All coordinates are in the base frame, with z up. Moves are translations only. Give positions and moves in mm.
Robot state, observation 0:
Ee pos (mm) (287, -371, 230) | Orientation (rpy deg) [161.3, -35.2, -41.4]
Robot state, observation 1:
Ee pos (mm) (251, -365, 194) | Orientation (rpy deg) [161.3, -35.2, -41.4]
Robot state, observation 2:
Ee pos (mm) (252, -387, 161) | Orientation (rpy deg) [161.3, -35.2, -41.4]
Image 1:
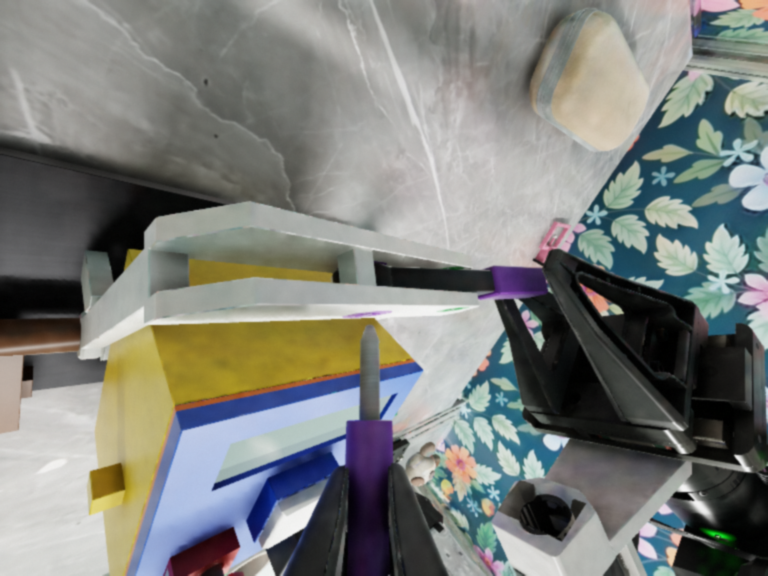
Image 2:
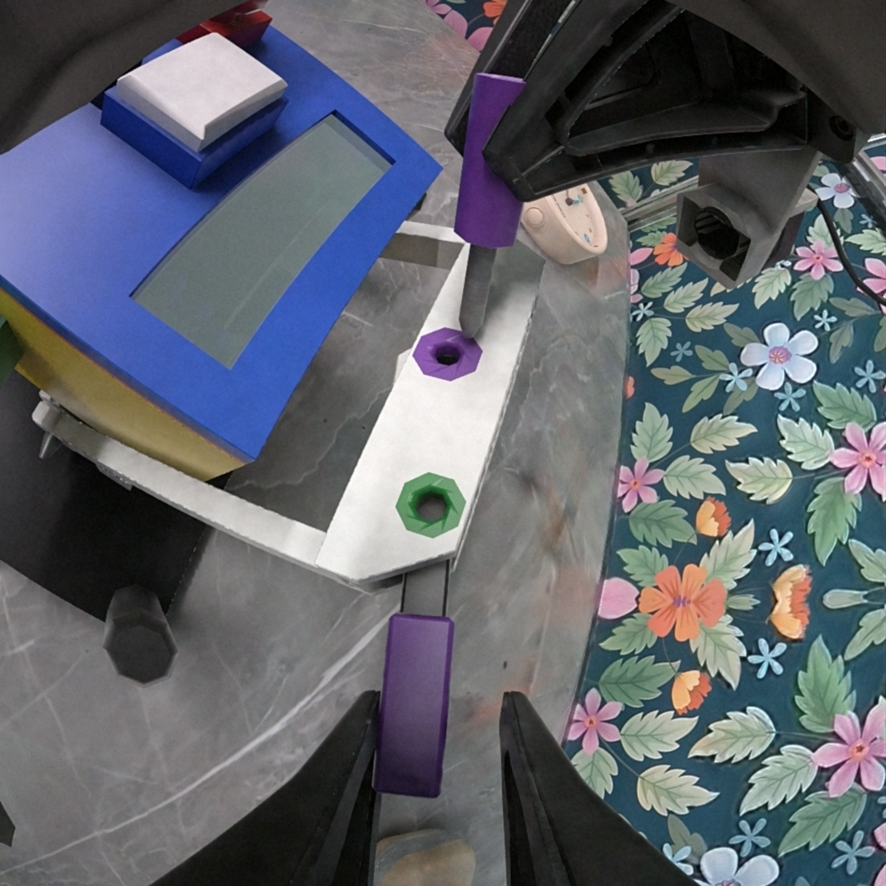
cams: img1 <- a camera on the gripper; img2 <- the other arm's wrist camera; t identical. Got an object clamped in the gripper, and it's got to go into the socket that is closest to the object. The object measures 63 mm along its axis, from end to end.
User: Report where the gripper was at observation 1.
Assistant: (251, -365, 194)
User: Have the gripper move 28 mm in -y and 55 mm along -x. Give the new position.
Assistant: (197, -415, 161)
